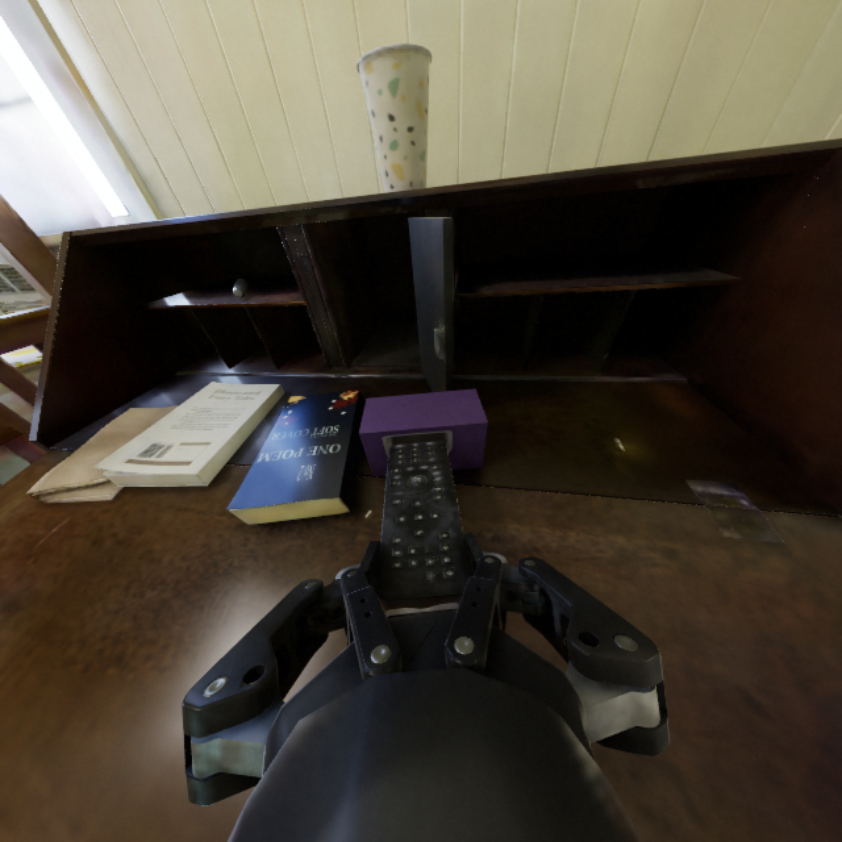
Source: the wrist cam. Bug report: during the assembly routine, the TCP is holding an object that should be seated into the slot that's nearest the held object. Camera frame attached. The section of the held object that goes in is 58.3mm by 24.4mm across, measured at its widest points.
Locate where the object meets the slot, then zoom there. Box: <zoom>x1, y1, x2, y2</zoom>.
<zoom>280, 410, 550, 680</zoom>
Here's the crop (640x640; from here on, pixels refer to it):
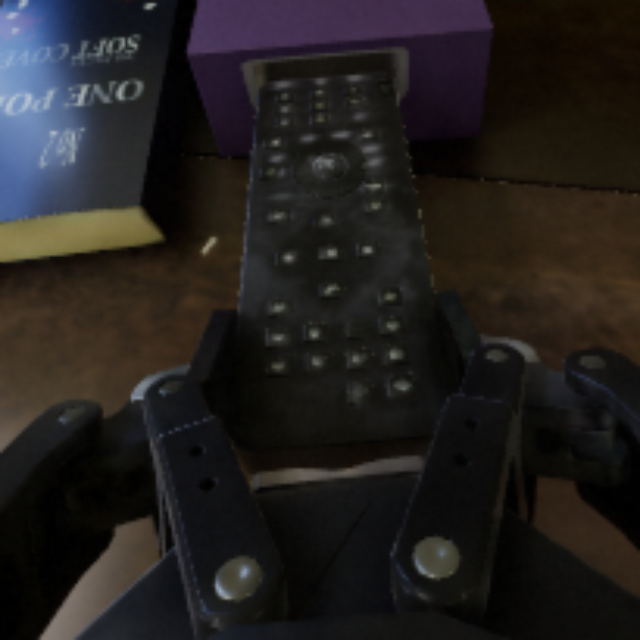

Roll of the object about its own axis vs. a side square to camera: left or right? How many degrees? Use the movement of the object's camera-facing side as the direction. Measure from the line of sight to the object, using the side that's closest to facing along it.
left, 2°

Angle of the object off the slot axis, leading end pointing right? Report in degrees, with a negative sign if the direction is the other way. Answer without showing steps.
0

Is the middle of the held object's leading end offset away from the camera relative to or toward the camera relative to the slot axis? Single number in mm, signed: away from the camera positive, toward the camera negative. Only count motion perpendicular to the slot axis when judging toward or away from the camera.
2.5

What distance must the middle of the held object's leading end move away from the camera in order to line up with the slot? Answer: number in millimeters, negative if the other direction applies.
-2.5

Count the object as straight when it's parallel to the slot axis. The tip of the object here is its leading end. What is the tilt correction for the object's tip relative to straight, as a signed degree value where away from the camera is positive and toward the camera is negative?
-4°
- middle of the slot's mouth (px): [327, 80]
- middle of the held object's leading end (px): [327, 94]
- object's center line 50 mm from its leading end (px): [332, 187]
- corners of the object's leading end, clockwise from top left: [262, 80], [388, 70], [389, 107], [269, 117]
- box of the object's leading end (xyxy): [262, 70, 389, 117]
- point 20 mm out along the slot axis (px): [328, 115]
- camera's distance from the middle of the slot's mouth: 26.3 cm
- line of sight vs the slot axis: 46°
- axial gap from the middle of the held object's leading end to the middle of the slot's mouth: 6.0 mm
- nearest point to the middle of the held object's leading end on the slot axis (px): [327, 90]
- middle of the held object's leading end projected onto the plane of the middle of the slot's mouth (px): [327, 84]
